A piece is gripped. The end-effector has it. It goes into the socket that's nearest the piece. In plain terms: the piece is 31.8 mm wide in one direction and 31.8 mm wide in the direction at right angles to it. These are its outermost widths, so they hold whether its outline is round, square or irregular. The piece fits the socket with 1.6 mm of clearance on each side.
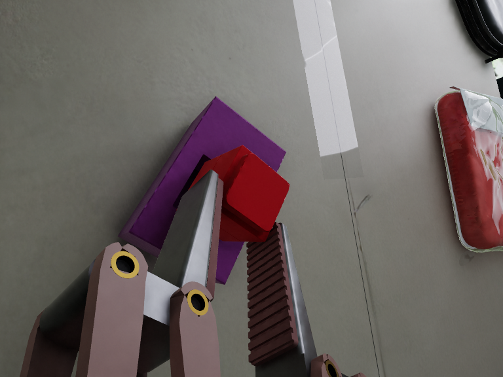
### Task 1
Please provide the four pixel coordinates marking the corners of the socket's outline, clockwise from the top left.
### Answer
[203, 153], [251, 187], [225, 238], [172, 205]

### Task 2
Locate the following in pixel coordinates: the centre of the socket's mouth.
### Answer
[214, 195]

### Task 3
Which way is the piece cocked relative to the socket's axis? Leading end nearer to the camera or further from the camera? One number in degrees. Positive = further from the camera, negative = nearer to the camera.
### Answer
-3.2

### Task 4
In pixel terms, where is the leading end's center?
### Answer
[214, 201]

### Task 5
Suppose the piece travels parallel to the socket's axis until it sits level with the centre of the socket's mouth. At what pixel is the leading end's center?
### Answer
[211, 202]

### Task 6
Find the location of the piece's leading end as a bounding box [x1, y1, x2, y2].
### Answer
[175, 161, 247, 241]

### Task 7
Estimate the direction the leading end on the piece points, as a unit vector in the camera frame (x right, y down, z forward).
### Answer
[-0.56, 0.13, 0.82]

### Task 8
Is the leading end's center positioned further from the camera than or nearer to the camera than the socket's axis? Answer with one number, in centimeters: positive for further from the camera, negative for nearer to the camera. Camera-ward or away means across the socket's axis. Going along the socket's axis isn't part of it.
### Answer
-0.35

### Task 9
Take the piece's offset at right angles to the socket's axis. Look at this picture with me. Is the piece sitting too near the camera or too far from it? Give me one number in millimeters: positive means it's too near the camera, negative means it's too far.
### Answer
+3.5 mm

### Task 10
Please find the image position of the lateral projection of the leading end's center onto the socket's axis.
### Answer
[217, 194]

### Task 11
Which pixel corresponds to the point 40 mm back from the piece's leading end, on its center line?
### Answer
[255, 193]

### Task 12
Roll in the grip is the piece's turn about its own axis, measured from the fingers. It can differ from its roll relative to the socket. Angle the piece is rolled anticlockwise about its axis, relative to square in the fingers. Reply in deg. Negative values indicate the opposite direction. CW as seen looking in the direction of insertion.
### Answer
-0.1

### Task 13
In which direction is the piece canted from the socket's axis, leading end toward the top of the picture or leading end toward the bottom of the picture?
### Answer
Up

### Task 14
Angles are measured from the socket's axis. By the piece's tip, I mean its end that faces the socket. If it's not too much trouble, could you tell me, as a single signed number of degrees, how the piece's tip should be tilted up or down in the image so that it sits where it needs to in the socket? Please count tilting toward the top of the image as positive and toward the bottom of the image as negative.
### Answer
-3.9°

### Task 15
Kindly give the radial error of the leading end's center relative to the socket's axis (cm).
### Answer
0.46 cm
